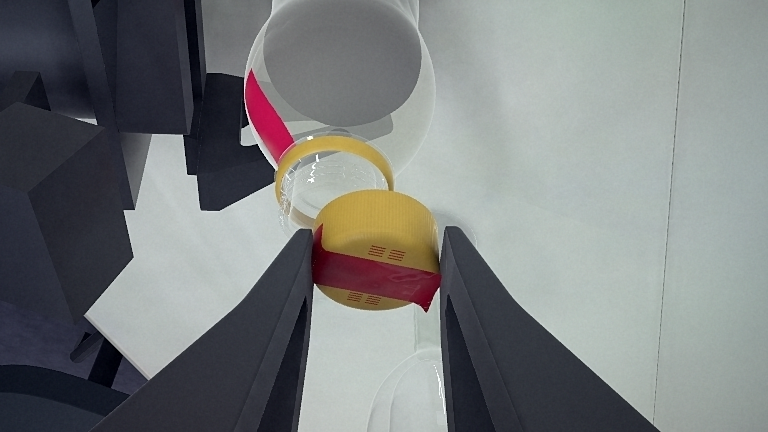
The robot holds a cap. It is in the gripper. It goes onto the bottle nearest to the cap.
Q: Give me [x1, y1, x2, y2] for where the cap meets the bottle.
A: [230, 100, 510, 380]
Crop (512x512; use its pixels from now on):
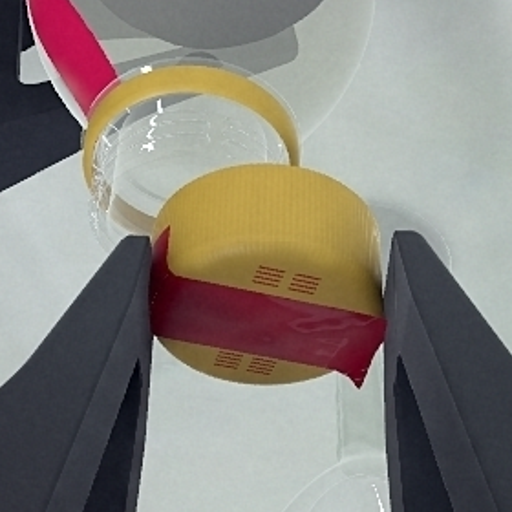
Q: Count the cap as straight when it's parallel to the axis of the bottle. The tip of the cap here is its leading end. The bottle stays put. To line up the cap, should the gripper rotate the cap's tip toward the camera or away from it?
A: Rotate the tip 4° away from the camera.
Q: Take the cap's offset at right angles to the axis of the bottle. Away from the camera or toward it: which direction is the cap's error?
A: Toward the camera.
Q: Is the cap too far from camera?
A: No
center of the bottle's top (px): [188, 228]
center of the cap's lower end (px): [266, 244]
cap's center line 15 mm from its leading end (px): [264, 337]
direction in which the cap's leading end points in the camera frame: [0.00, -0.73, 0.69]
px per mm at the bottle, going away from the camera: 5.3
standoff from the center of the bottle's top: 4.7 mm
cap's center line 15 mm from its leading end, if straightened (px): [266, 332]
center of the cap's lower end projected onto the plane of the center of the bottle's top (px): [266, 220]
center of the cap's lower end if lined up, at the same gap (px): [186, 253]
